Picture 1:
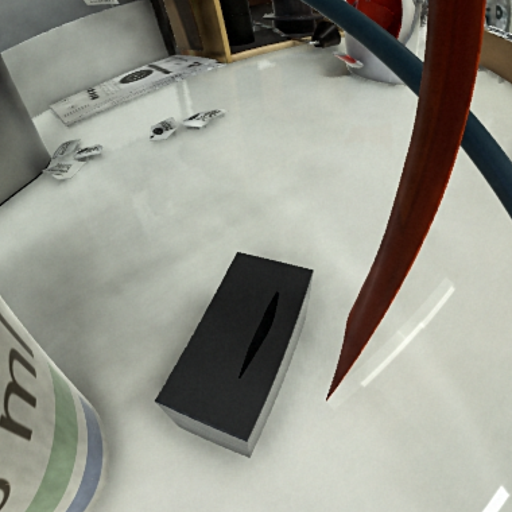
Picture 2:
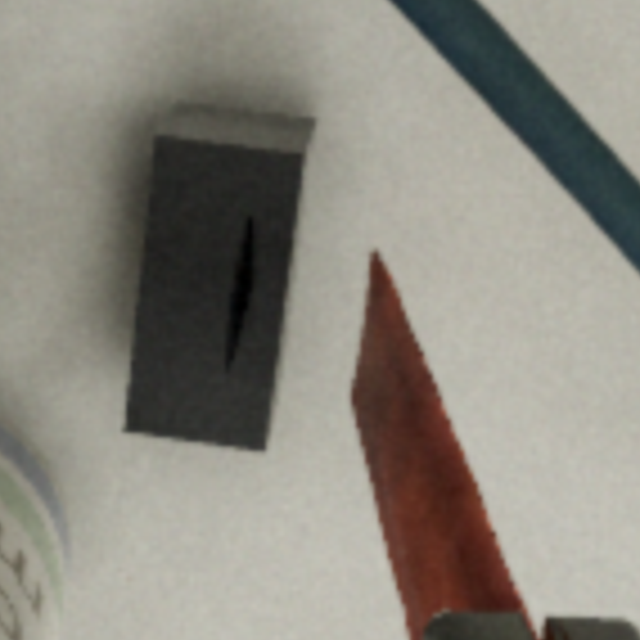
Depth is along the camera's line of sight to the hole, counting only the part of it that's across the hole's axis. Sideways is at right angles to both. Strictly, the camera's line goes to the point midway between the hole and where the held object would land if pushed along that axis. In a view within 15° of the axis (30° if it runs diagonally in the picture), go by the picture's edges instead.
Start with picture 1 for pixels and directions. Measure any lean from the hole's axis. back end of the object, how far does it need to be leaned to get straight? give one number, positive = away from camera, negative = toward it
-7°
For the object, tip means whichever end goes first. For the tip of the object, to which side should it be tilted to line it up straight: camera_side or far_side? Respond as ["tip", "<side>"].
["tip", "far_side"]
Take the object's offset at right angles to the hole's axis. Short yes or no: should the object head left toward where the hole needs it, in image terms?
Yes
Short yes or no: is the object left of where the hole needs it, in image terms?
No
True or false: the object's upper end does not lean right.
false
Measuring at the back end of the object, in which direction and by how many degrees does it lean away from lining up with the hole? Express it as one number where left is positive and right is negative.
-6°
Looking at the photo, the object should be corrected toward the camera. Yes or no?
No
